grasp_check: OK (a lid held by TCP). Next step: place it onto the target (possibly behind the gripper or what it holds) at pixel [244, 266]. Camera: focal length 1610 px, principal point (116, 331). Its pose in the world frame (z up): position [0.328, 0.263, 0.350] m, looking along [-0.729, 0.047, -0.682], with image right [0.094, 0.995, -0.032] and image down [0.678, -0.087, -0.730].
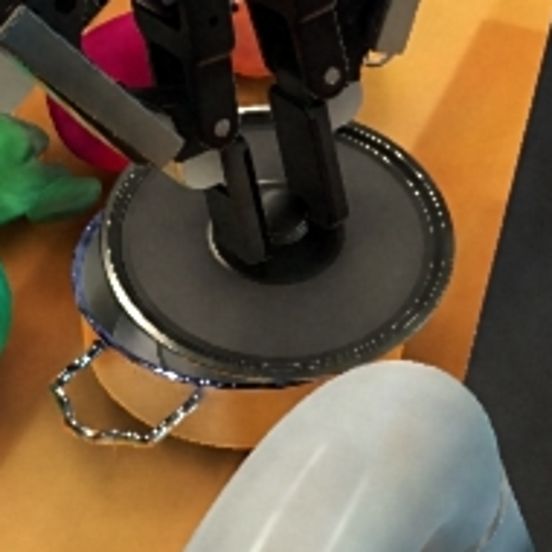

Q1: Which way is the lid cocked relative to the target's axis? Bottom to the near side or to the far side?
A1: far side

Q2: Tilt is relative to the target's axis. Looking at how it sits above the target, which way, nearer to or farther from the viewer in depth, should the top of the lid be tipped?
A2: Away from the viewer

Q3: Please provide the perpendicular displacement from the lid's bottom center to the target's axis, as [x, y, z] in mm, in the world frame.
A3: [-2.9, -8.1, 0.0]

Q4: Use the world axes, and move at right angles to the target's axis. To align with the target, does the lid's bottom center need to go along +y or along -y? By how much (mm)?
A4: -y, 8.1 mm

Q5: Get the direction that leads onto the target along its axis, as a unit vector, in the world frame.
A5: [0.00, 0.00, -1.00]

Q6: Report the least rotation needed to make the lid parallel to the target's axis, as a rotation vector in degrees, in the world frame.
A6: [-1, -11, 0]

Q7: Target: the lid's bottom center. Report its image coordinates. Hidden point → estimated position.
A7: (275, 239)

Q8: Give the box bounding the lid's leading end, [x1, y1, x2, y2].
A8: [99, 111, 453, 384]

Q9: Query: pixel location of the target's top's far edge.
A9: (249, 160)

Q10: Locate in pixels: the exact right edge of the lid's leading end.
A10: (453, 246)

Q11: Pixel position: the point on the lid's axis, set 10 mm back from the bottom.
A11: (277, 216)

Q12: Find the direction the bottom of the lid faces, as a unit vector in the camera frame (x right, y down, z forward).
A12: [0.04, 0.59, 0.81]

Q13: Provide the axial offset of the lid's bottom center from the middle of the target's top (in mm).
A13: 11.5 mm

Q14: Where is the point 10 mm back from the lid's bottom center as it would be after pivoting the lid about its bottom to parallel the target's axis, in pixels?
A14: (276, 211)

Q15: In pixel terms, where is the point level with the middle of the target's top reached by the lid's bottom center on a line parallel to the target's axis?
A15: (274, 270)

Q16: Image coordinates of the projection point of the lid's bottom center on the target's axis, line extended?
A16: (245, 235)
